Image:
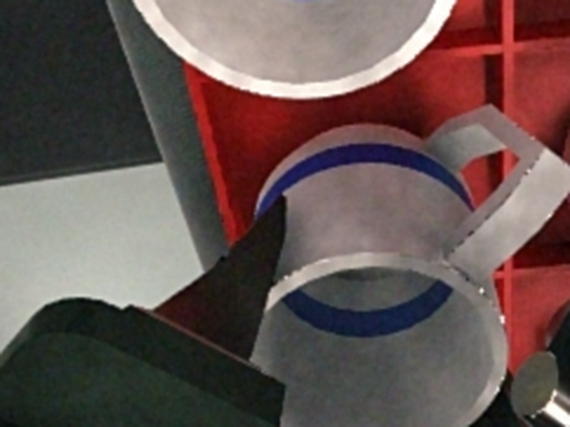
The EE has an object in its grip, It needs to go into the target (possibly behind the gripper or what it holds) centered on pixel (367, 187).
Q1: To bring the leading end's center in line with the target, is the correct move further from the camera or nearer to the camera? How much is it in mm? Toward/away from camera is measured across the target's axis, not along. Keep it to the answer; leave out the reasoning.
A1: 0.8 mm nearer
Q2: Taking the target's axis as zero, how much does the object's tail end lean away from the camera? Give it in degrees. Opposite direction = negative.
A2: -5
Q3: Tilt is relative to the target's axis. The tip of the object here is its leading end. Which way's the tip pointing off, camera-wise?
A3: Away from the camera.
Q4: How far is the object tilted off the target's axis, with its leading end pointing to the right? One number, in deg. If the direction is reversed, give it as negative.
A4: 1
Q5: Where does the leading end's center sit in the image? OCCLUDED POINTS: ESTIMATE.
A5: [365, 202]
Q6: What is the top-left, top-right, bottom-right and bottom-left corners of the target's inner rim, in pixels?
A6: [198, 82], [502, 52], [503, 272], [252, 301]
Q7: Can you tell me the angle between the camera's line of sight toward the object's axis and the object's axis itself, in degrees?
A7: 34
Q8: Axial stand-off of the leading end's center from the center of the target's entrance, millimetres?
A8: 5.4 mm
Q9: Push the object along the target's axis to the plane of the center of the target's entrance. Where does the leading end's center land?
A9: [364, 190]
